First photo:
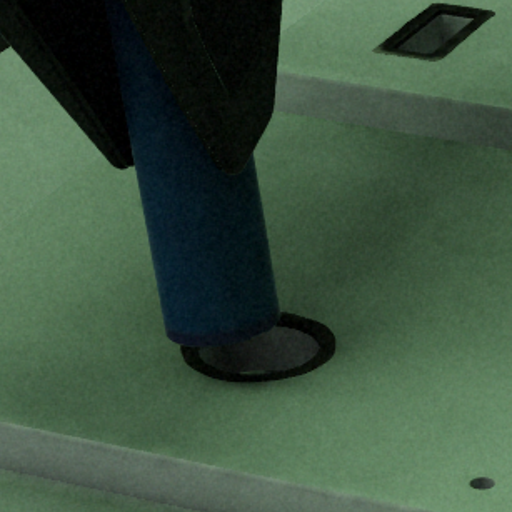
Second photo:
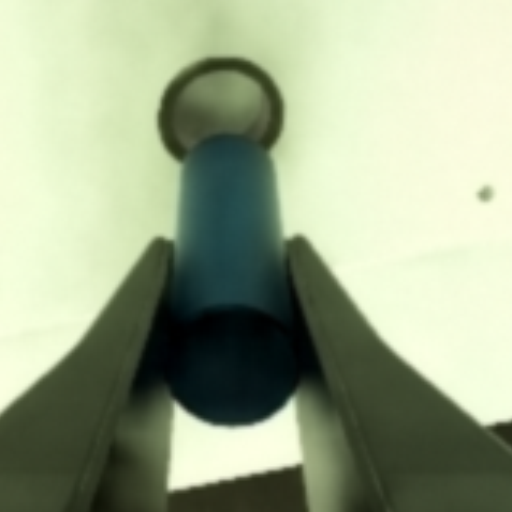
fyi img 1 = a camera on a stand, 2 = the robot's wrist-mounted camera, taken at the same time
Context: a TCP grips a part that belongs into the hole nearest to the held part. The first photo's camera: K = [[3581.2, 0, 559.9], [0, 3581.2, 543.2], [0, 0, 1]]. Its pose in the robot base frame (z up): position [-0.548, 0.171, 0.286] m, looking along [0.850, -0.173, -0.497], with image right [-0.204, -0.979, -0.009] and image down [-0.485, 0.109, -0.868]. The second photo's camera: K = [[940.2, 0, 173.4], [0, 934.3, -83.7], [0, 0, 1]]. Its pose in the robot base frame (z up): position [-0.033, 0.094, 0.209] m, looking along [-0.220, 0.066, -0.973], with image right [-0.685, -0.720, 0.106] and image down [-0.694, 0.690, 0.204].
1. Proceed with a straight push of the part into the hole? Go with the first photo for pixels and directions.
No. Swing the part's tail end 6 degrees to the right and 7 degrees toward the viewer, pivoting on its leading end. Shift the part 5 mm to the right and 6 mm away from the viewer. Then guide it straight in.
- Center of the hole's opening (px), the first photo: (259, 346)
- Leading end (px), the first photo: (223, 327)
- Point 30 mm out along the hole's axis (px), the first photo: (247, 149)
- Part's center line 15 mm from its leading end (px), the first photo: (205, 224)
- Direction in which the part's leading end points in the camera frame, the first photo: [0.13, 0.91, 0.40]
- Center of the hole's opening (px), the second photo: (221, 117)
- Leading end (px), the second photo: (228, 177)
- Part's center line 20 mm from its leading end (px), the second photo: (229, 239)
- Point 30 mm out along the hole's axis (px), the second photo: (255, 205)
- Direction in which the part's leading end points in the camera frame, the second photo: [0.05, -0.18, 0.98]
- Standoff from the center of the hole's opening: 6 mm
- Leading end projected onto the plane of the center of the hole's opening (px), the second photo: (222, 159)
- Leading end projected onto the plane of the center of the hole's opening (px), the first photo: (226, 368)
